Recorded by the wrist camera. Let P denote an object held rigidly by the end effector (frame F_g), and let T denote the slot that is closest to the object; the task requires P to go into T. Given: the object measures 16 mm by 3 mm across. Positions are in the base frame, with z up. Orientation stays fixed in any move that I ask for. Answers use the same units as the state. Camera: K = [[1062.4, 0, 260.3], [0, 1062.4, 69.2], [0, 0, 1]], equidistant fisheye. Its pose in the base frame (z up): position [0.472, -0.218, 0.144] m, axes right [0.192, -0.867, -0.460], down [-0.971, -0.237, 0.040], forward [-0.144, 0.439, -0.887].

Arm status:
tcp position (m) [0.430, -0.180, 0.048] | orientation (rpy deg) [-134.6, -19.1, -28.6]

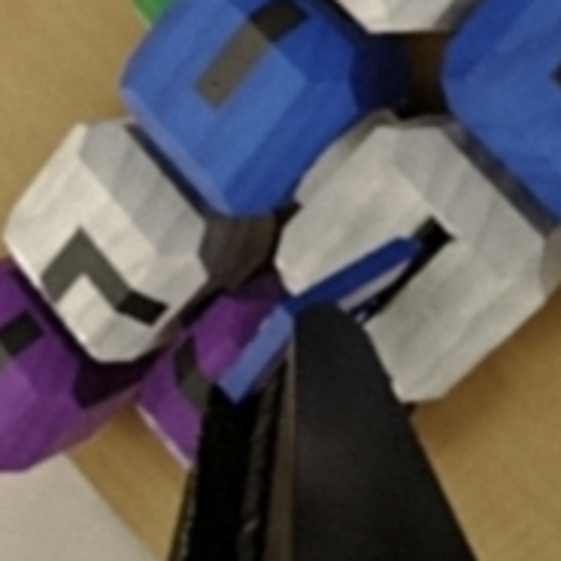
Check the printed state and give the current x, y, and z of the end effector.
[0.430, -0.180, 0.048]
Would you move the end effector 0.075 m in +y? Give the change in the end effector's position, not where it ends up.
[0.000, 0.075, 0.000]
